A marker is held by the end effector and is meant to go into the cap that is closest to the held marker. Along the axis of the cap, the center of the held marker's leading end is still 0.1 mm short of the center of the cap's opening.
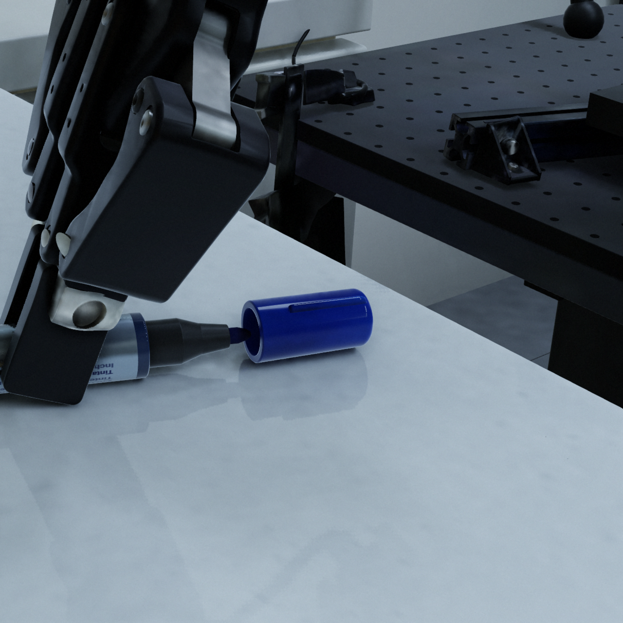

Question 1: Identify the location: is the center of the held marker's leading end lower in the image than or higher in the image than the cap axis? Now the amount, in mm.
1 mm lower
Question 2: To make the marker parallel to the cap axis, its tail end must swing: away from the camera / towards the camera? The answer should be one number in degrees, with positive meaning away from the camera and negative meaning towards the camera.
-4
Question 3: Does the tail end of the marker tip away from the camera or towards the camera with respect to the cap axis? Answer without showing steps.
away
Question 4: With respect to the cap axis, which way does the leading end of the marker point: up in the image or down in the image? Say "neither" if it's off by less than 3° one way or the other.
neither
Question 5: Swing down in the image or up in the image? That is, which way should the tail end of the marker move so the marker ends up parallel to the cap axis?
down
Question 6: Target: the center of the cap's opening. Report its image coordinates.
(251, 331)
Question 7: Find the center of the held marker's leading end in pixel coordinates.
(251, 333)
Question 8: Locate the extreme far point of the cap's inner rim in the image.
(243, 332)
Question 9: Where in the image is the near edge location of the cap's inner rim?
(259, 330)
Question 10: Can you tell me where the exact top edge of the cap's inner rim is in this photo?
(248, 307)
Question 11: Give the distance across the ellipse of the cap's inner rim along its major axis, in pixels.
48
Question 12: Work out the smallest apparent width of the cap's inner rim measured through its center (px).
16
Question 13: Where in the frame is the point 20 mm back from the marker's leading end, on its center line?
(181, 340)
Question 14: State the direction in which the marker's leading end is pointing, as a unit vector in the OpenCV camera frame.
[0.95, -0.09, 0.31]
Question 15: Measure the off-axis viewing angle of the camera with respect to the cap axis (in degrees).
71
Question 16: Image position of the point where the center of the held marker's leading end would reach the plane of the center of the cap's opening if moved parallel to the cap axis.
(251, 333)
